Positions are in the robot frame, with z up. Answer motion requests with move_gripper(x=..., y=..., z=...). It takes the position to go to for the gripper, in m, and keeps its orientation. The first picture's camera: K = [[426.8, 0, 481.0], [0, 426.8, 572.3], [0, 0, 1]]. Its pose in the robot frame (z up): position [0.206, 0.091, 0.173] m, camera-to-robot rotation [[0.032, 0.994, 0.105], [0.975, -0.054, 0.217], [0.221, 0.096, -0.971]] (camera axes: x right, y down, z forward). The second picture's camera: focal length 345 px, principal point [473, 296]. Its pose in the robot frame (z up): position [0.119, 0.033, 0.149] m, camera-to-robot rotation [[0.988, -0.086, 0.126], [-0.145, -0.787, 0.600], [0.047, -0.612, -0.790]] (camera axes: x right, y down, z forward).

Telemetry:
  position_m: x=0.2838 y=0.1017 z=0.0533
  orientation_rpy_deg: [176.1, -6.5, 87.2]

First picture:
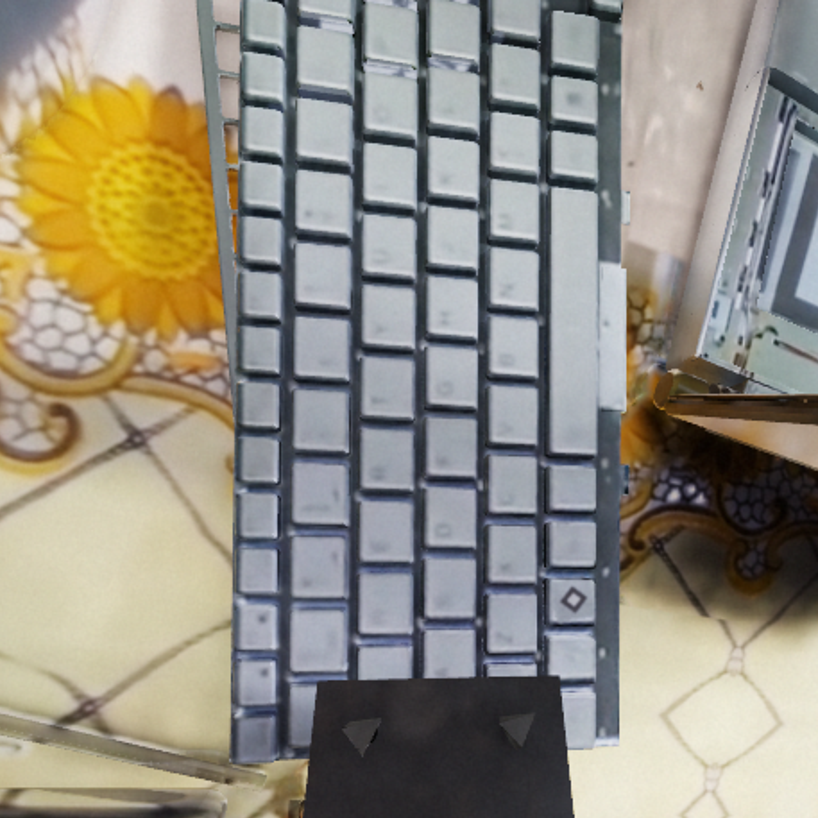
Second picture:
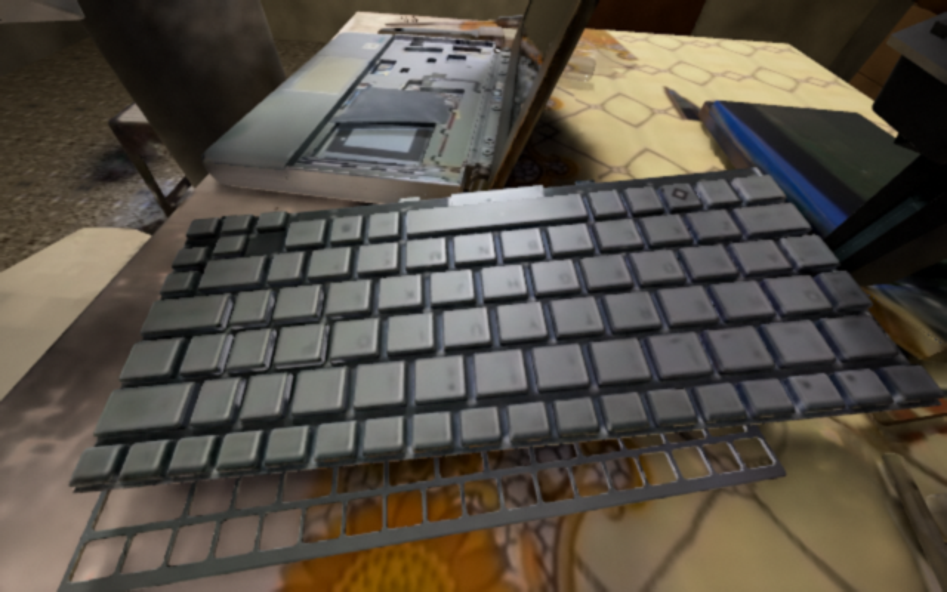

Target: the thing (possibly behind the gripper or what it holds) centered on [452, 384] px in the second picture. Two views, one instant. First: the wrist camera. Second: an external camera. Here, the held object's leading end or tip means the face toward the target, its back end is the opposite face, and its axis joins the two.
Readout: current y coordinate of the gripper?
0.1017
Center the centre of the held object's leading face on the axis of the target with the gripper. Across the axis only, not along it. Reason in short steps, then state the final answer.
Now at x=0.2838 y=0.1017 z=0.0533
Move by x=-0.0156 y=-0.0146 z=0.0000
x: 0.2838 - 0.0156 = 0.2682
y: 0.1017 - 0.0146 = 0.0871
z: 0.0533 + 0.0000 = 0.0533
Answer: move_gripper(x=0.2682, y=0.0871, z=0.0533)
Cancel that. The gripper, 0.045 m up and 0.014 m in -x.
move_gripper(x=0.2698, y=0.1017, z=0.0983)
